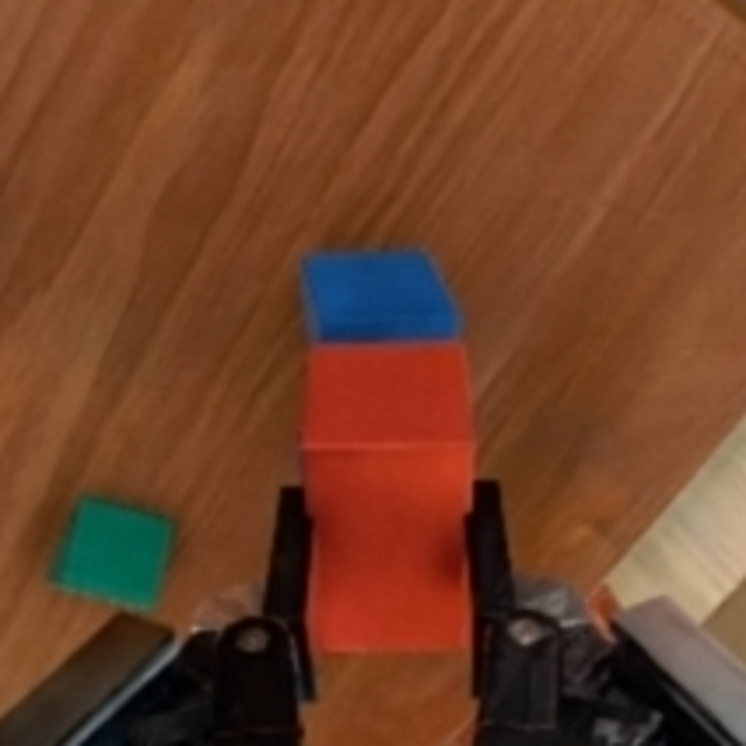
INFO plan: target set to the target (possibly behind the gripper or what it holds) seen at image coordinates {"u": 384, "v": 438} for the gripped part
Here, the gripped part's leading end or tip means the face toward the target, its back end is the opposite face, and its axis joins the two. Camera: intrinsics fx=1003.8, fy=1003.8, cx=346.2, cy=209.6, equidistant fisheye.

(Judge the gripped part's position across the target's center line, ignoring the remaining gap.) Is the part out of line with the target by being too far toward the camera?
Yes
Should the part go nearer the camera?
No
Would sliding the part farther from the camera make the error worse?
No
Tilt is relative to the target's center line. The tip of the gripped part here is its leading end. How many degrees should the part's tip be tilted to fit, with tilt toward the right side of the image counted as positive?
-13°
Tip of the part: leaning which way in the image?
Right
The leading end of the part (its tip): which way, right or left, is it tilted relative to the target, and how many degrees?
Right, 13°
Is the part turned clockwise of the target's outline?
No.
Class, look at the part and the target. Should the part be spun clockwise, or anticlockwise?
clockwise
